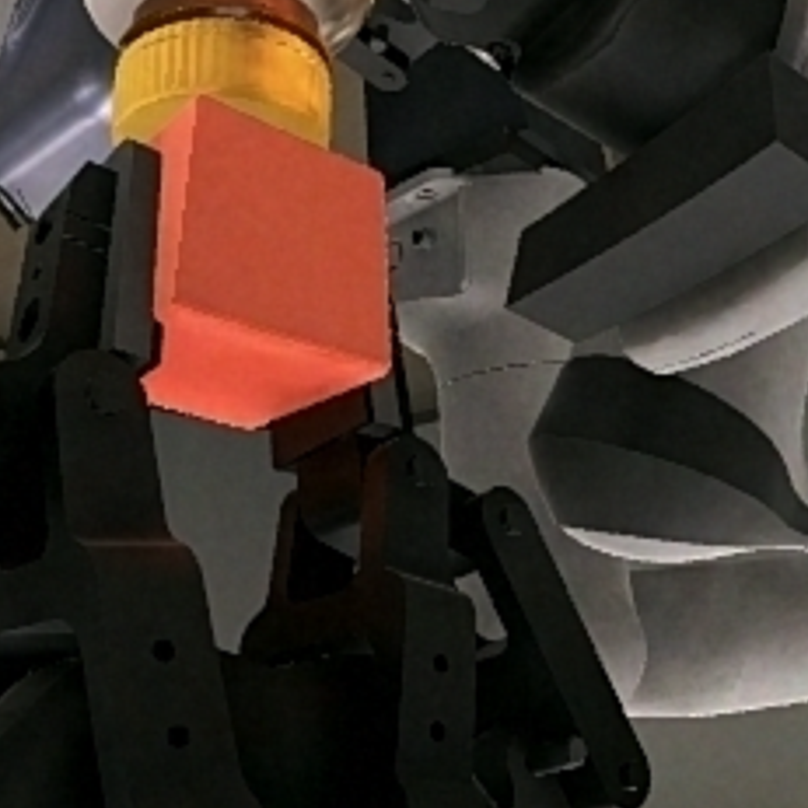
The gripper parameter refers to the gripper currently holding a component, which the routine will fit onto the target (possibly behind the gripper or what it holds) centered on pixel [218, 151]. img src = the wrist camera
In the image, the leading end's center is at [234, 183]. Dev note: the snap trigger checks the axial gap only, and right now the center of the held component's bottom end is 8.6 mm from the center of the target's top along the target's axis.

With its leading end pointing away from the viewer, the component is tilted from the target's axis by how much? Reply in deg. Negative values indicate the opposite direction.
7
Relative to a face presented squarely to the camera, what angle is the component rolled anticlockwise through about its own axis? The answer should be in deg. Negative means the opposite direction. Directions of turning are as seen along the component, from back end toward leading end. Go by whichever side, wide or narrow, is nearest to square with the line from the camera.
-31
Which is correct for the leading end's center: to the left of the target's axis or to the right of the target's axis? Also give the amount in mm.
3 mm right
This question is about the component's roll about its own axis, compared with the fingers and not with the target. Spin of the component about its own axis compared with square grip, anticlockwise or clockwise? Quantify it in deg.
1 deg anticlockwise
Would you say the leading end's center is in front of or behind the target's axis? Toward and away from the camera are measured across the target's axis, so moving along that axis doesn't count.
in front
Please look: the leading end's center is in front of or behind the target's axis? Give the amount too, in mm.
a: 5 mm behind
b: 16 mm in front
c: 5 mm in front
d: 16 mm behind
c
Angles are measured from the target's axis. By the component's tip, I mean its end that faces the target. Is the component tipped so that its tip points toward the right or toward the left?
Its tip points toward the right.
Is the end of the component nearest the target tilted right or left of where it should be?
right
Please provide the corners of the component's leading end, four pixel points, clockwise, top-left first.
[92, 190], [199, 87], [386, 171], [261, 255]
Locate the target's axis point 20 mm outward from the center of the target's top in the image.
[213, 257]
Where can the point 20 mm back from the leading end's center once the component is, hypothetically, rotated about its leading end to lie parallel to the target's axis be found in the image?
[230, 297]
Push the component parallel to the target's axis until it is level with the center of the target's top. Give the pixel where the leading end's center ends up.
[236, 138]
